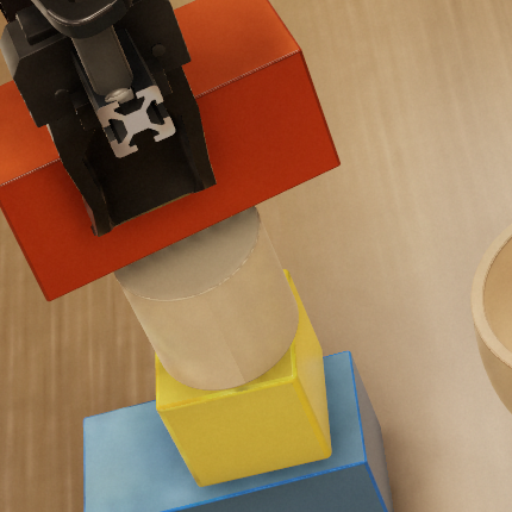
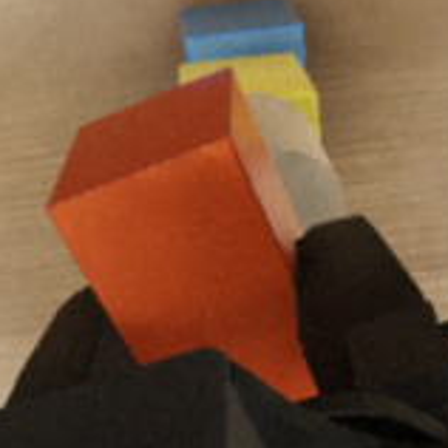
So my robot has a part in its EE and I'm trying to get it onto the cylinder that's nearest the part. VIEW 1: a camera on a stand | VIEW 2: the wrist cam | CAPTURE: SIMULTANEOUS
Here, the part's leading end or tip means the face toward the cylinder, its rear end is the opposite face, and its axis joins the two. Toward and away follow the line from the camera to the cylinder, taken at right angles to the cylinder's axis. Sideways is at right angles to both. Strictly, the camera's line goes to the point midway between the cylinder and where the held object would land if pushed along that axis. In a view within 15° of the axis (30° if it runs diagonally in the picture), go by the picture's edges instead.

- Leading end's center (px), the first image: [175, 189]
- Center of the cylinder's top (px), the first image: [184, 237]
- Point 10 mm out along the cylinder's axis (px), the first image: [168, 204]
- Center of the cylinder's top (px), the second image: [270, 219]
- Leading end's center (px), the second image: [221, 237]
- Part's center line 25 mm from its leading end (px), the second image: [220, 317]
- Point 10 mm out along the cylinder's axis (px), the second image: [278, 246]
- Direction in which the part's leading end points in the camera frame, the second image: [0.01, -0.53, 0.85]
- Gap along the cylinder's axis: 3 mm
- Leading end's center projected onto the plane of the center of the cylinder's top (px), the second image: [219, 228]
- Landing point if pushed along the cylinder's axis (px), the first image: [180, 201]

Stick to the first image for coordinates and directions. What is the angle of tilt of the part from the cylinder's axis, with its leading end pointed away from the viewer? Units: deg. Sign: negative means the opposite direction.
-5

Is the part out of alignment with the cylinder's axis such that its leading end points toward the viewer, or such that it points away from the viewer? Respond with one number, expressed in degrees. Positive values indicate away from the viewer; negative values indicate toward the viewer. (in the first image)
-5

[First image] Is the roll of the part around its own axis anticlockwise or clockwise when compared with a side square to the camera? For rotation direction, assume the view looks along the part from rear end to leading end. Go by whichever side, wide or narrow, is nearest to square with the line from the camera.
Anticlockwise

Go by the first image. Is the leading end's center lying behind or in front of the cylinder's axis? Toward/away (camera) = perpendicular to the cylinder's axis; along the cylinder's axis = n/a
Behind

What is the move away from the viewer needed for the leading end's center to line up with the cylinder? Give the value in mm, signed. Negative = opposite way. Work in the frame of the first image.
-9
